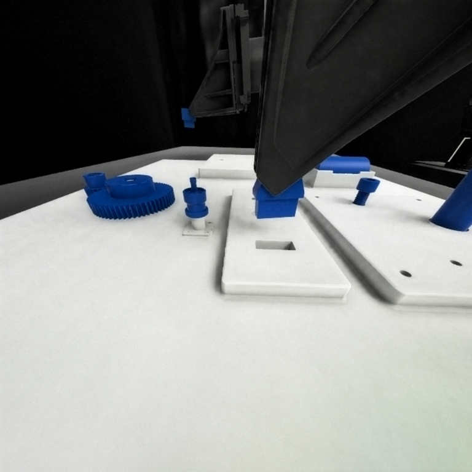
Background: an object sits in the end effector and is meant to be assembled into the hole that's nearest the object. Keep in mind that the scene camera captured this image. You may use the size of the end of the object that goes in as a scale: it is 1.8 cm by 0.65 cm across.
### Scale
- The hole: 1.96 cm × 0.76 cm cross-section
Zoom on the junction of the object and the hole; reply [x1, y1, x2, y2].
[210, 180, 310, 280]
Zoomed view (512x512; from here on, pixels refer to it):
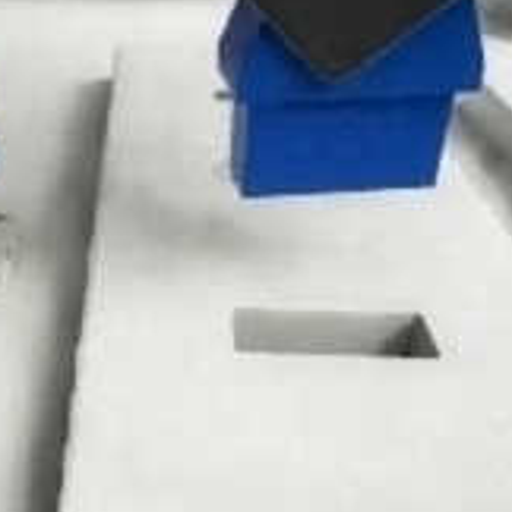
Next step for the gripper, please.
Swing the object's upper end 2.2 degrees right, pivoting on its bottom. Turn it 6.5 degrees clockwise, as seen from its upper end. Move the object 3 mm right and 5 mm towards the camera. Then push it straight in.
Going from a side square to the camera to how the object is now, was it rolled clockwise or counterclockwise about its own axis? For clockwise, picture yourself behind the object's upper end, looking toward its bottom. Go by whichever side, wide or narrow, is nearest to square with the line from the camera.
Counterclockwise
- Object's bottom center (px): [329, 177]
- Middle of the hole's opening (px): [330, 330]
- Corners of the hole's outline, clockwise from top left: [228, 305], [420, 311], [442, 357], [234, 351]
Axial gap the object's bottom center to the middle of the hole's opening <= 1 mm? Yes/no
No
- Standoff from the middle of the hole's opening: 14 mm
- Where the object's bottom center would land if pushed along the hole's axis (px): [308, 296]
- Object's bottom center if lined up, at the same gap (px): [355, 206]
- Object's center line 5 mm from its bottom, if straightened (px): [338, 127]
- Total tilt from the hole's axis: 2.3 degrees
